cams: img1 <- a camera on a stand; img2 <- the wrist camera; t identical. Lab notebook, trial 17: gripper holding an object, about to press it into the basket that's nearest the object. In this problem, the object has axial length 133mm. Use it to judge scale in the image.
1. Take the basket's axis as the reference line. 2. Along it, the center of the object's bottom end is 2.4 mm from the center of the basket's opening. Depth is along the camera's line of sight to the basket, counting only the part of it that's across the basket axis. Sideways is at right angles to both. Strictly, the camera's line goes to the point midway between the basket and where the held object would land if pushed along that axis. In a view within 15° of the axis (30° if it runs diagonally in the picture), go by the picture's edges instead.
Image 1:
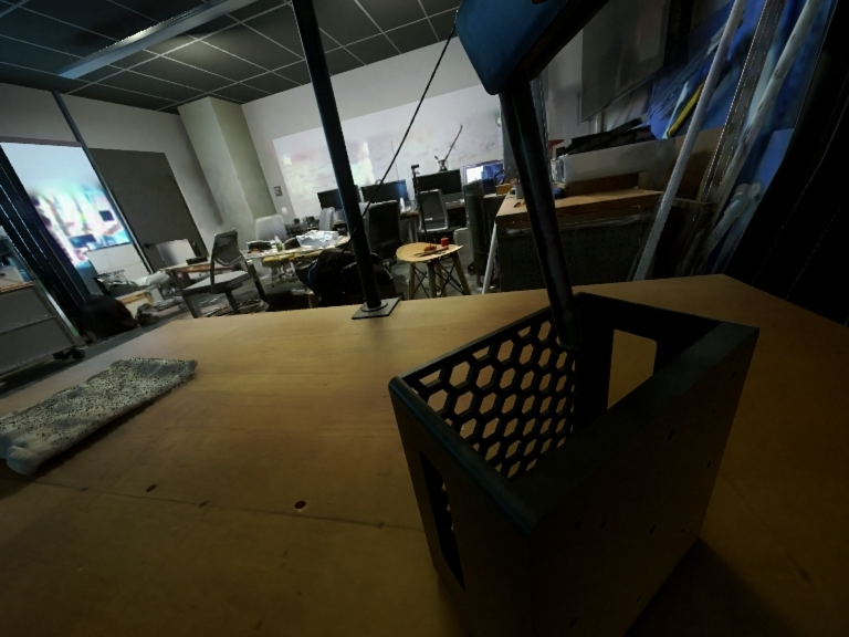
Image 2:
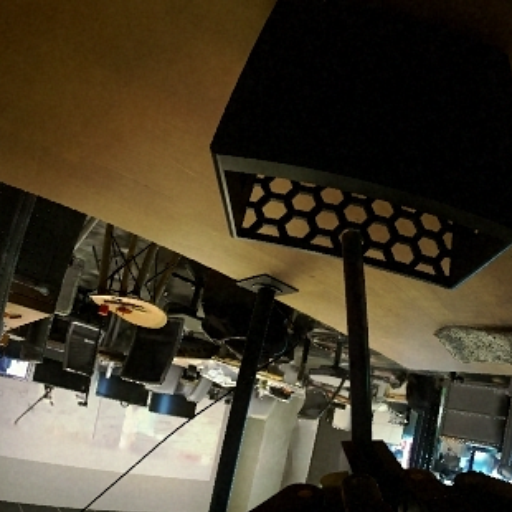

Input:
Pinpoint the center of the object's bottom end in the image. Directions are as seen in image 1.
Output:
[571, 343]
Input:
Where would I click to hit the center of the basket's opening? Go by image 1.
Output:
[561, 350]
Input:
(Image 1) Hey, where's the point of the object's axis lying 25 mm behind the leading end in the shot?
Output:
[560, 293]
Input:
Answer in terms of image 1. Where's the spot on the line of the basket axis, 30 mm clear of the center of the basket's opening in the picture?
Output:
[561, 283]
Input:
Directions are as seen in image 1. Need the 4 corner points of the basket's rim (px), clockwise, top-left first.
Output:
[400, 378], [582, 293], [723, 322], [510, 484]
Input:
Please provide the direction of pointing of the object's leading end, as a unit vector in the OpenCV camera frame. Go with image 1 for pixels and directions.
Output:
[0.38, 0.81, 0.44]
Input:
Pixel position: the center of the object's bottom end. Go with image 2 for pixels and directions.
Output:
[350, 233]
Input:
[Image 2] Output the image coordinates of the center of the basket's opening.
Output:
[358, 232]
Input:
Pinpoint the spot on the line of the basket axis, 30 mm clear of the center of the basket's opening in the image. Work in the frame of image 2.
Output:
[348, 289]
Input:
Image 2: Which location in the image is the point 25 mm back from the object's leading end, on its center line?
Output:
[354, 283]
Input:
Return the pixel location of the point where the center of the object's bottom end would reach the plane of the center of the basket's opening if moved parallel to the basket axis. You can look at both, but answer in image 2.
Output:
[351, 228]
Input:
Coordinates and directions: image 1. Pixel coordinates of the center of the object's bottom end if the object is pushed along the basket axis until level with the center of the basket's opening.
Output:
[571, 348]
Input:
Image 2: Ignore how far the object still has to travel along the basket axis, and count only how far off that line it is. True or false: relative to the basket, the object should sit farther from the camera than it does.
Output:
True
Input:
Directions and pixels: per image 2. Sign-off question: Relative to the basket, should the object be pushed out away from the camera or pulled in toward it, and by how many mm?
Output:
Out away from the camera, 3 mm
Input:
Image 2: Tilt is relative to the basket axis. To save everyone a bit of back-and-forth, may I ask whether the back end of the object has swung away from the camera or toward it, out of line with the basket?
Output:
Away
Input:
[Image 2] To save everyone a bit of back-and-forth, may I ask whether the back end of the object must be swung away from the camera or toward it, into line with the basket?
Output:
Toward
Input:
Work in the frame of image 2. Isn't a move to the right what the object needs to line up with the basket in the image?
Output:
Yes
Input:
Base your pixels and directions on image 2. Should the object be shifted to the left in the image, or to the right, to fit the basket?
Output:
It should be shifted to the right.
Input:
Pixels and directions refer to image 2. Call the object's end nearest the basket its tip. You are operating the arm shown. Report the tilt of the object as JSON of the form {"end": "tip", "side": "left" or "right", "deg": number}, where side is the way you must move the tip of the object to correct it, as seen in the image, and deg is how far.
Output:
{"end": "tip", "side": "right", "deg": 13}
